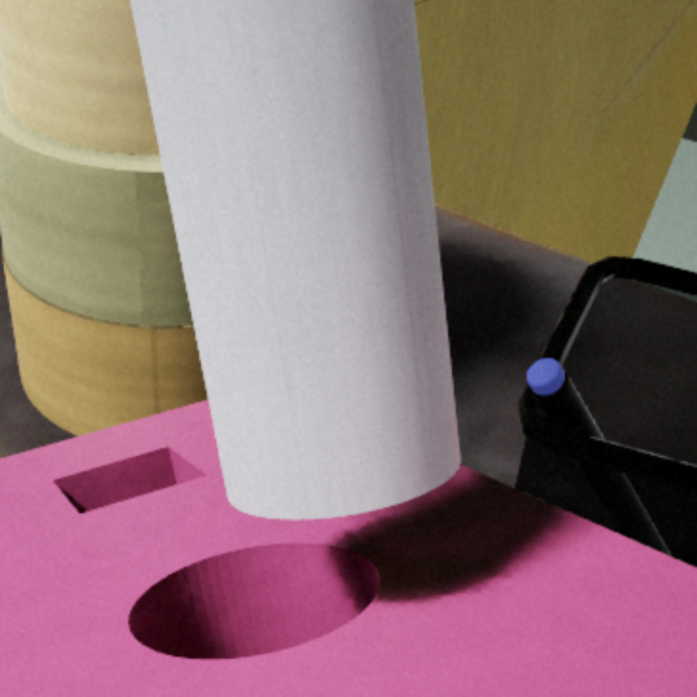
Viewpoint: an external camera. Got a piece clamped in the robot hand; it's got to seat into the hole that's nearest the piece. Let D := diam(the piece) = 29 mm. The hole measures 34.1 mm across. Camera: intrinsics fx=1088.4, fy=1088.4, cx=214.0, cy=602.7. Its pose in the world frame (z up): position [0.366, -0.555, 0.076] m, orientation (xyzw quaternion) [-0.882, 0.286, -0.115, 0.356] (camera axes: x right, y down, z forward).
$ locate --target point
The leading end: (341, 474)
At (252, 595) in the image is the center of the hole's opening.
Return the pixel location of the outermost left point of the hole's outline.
(128, 617)
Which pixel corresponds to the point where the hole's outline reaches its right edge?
(379, 573)
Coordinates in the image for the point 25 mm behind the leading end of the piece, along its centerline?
(311, 270)
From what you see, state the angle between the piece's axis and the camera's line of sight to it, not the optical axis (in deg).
72
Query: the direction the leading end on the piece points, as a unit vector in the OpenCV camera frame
[0.19, 0.90, 0.40]
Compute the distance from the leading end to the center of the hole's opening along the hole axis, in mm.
15.7
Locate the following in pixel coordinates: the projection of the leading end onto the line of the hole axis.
(231, 486)
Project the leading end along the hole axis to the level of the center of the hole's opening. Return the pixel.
(358, 587)
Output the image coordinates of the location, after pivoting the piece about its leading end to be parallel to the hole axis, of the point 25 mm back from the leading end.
(310, 270)
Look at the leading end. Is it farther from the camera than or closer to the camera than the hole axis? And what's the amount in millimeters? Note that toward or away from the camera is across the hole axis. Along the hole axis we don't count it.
3.2 mm closer
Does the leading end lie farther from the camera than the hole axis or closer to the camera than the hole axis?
closer
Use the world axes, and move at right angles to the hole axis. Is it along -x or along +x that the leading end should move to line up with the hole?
-x
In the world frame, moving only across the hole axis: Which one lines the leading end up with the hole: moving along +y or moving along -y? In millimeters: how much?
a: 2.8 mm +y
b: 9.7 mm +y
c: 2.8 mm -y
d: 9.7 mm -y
b
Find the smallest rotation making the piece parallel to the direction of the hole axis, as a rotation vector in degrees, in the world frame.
[1, -1, 0]
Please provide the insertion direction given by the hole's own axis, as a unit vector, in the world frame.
[-0.05, -0.40, -0.92]
